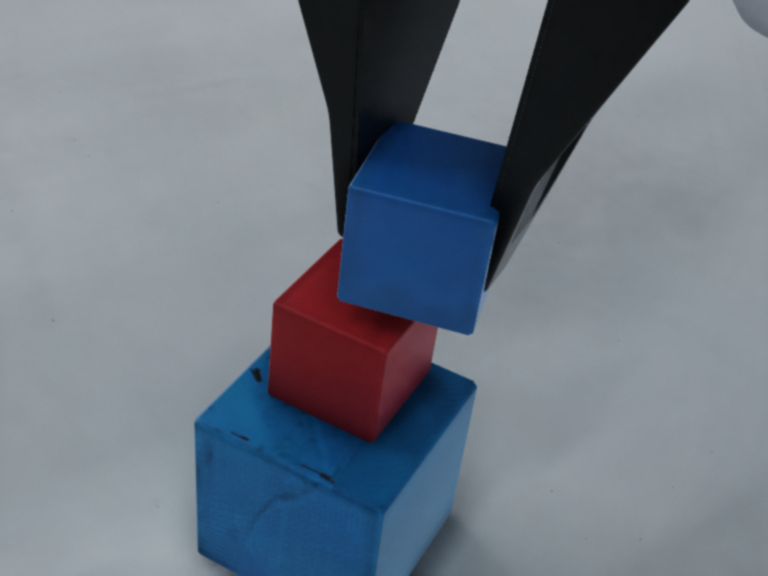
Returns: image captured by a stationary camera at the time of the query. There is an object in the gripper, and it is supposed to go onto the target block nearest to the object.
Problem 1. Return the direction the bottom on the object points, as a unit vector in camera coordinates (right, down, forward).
[-0.10, 0.78, 0.62]
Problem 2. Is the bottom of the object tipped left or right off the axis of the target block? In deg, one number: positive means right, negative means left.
0
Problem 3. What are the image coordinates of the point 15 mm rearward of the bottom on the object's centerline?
(430, 222)
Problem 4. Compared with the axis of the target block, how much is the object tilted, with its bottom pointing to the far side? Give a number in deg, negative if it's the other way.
0
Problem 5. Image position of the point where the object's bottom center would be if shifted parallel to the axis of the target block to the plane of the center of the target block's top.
(416, 309)
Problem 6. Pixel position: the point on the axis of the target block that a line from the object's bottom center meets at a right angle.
(365, 261)
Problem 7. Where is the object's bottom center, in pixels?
(421, 279)
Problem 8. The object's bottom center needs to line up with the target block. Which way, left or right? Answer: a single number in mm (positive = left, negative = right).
12.6
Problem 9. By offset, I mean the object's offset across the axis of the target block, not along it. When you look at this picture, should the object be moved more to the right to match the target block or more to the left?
left
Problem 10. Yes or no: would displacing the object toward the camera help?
No
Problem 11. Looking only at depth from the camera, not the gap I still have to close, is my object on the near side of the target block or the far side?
It's on the near side.
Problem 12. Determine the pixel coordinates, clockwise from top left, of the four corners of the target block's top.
(270, 301), (340, 235), (448, 280), (386, 353)
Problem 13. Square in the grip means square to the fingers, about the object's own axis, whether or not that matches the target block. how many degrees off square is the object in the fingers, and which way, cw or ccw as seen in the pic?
11° ccw
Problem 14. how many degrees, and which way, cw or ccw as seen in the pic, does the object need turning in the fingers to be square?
11° cw
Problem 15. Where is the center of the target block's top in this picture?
(362, 290)
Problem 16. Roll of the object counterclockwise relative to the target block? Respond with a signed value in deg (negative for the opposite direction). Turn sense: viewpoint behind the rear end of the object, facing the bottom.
12
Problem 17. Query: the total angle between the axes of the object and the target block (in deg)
1
